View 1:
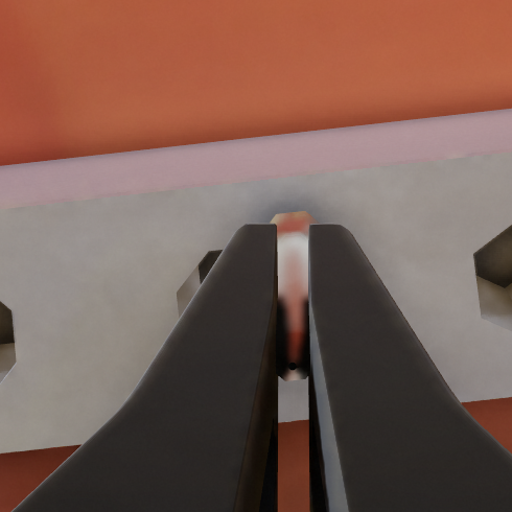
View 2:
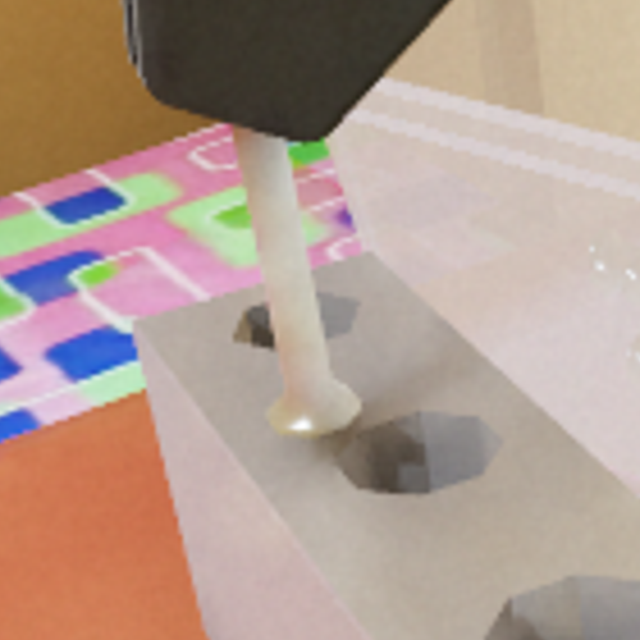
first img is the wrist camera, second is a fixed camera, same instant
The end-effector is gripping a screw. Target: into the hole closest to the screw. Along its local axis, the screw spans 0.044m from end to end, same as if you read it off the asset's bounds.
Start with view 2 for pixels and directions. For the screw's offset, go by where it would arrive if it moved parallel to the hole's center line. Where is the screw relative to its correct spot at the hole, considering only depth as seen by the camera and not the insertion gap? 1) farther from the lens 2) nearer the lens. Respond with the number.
1
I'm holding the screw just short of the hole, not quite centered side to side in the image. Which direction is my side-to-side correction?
Rightward.
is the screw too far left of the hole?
yes
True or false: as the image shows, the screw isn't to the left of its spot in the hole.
False
